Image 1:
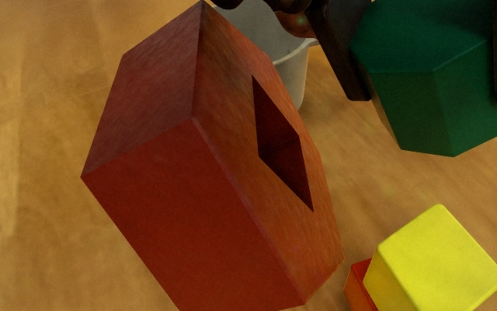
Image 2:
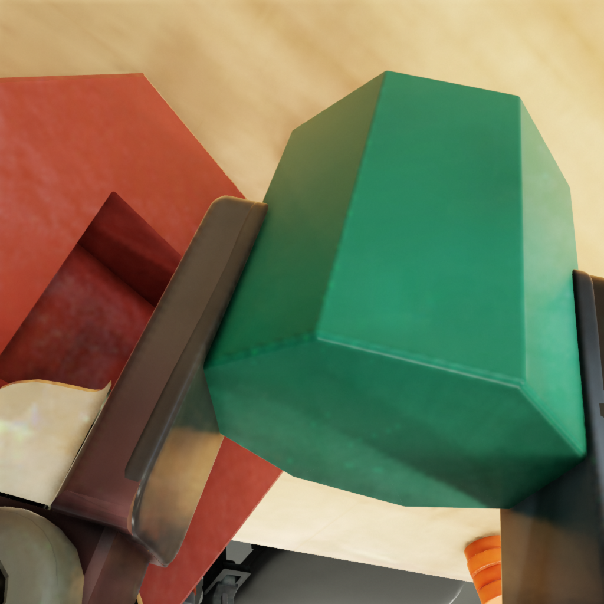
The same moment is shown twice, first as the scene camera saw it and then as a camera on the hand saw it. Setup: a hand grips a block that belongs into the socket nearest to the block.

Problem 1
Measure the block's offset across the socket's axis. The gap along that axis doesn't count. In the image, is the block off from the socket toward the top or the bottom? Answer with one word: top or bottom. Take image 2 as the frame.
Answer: bottom

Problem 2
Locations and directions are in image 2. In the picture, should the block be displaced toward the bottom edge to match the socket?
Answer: No

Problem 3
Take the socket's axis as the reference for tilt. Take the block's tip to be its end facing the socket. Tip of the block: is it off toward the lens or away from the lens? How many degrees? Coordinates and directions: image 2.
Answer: Away from the lens, 6°

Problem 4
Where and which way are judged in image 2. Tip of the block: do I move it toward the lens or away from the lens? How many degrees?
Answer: Toward the lens, 6°

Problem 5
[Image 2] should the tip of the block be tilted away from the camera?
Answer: no

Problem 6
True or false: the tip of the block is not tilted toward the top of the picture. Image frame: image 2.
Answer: True
